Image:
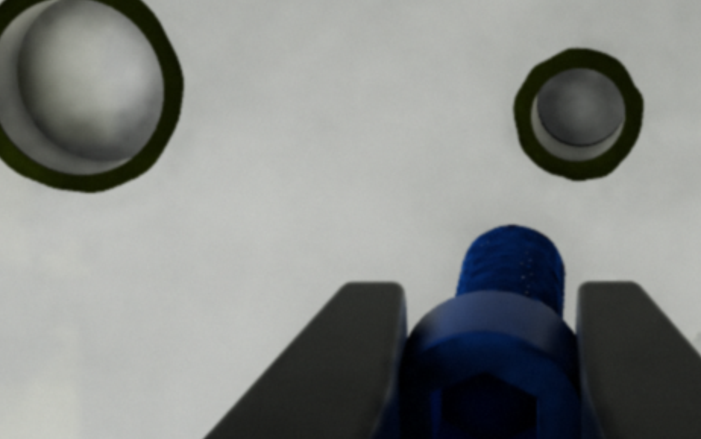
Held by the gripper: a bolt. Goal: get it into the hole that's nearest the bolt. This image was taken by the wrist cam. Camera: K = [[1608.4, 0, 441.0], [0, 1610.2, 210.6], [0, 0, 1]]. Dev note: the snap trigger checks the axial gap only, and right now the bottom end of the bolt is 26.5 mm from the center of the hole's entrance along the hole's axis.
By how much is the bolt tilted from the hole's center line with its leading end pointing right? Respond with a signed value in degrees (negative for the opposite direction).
-1
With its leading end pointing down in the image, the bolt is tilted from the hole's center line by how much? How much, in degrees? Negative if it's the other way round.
-6
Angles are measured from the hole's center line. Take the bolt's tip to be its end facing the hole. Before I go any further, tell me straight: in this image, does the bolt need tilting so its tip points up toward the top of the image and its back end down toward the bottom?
No
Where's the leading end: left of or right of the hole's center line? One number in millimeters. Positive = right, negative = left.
-3.9
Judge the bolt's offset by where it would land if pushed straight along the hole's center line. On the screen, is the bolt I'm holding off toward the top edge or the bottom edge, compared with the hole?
bottom
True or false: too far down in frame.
True
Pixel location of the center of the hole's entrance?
(578, 115)
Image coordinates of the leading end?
(513, 270)
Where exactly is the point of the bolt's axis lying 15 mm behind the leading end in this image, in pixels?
(500, 344)
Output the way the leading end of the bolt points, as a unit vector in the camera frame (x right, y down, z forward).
[0.10, -0.32, 0.94]
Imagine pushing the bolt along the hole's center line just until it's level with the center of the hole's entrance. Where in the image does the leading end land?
(535, 202)
